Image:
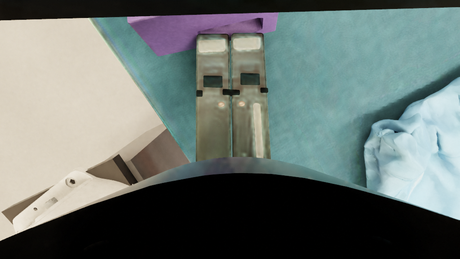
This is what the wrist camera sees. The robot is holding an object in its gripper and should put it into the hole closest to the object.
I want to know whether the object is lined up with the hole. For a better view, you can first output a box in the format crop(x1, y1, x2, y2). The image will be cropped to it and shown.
crop(60, 0, 300, 240)
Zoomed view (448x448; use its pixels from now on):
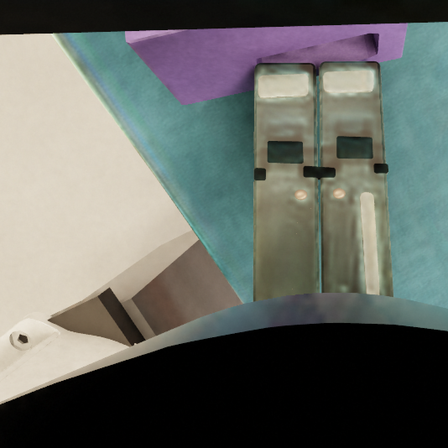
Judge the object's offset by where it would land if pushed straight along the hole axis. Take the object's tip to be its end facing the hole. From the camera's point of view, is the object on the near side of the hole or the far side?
The far side.
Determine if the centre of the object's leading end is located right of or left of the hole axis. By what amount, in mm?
0.6 mm left
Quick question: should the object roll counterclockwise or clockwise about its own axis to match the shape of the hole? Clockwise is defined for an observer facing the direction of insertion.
Counterclockwise
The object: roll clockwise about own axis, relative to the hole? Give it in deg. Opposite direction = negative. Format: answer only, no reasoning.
+5
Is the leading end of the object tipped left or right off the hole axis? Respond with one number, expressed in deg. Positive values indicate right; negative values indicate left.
+9
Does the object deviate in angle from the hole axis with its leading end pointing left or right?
Right
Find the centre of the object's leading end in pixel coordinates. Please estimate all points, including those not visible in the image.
(317, 70)
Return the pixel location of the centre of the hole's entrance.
(316, 57)
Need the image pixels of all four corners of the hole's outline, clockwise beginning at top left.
(250, 59), (379, 30), (377, 56), (260, 81)
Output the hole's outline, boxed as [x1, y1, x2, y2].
[250, 30, 379, 81]
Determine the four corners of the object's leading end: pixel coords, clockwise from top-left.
(255, 61), (379, 58), (374, 78), (260, 80)
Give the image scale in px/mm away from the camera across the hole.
1.4
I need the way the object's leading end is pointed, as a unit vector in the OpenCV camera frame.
[-0.01, -0.98, 0.17]
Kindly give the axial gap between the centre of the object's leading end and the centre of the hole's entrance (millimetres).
4.6
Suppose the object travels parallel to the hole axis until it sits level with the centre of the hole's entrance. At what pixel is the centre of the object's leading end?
(315, 61)
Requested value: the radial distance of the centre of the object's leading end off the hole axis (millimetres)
2.4
